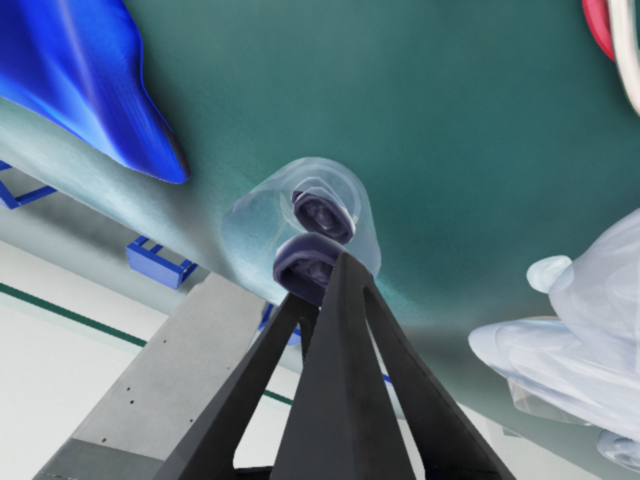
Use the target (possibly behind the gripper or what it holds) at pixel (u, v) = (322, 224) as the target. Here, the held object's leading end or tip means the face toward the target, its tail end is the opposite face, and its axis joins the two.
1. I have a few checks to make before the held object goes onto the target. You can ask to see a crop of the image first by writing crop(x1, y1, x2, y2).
crop(200, 120, 430, 350)
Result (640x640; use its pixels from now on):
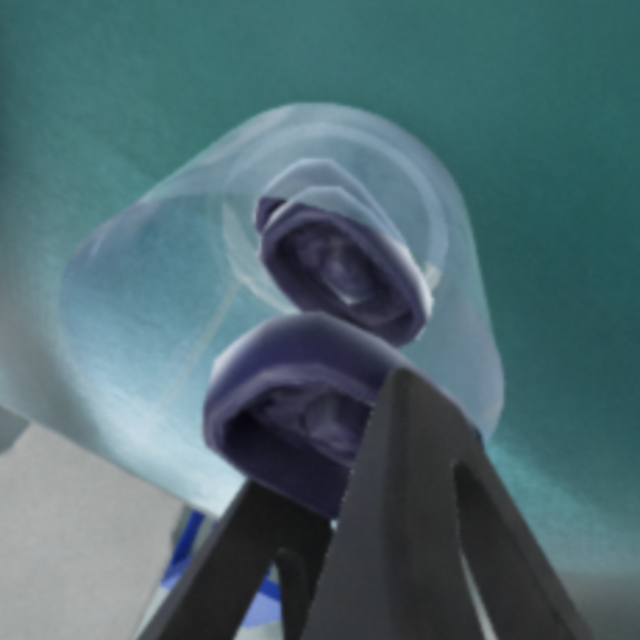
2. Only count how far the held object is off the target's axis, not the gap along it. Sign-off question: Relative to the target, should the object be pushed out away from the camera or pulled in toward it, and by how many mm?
Out away from the camera, 16 mm
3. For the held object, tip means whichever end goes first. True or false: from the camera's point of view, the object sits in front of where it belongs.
True
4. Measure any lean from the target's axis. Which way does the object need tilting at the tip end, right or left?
Right
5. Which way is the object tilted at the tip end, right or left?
Left
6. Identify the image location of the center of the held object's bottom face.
(351,404)
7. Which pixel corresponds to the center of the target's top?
(342,291)
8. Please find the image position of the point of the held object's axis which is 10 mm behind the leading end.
(351,452)
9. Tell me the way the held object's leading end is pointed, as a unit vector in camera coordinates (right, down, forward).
[0.03, -0.69, 0.72]
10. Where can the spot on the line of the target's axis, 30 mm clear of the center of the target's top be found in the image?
(311,374)
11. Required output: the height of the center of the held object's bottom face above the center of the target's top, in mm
47
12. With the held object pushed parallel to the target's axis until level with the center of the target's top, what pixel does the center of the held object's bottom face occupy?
(393,254)
